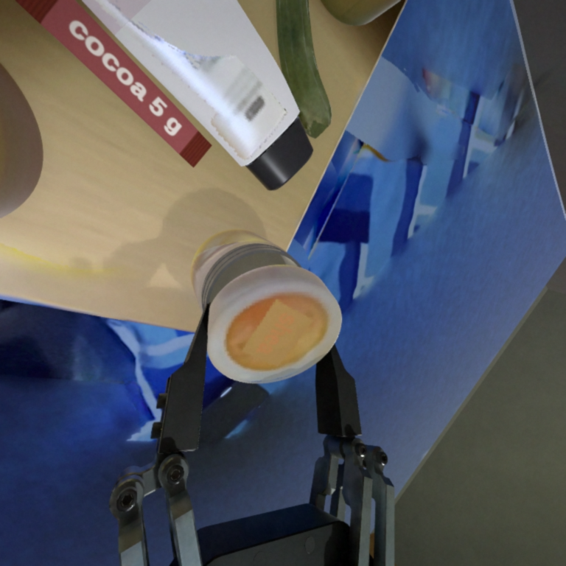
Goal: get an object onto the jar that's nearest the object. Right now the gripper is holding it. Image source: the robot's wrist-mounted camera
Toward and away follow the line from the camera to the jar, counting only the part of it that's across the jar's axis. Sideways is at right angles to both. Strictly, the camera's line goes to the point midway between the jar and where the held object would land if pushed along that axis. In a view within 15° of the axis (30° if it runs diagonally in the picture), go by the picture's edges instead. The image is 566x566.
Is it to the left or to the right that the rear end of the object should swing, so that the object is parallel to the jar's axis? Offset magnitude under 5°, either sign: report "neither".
Right

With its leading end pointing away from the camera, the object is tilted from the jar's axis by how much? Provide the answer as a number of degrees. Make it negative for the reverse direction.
-3

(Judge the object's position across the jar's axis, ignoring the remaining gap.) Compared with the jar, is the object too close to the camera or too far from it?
Too far

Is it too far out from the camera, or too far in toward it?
Too far out from the camera, 6.5 mm.
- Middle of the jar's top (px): (261, 302)
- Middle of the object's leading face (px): (271, 319)
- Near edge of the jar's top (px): (229, 262)
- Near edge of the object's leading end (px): (235, 277)
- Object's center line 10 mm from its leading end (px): (276, 332)
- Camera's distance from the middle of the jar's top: 13.9 cm
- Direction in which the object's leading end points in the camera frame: [-0.27, -0.54, 0.80]
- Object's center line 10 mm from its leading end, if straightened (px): (279, 328)
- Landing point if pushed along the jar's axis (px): (265, 311)
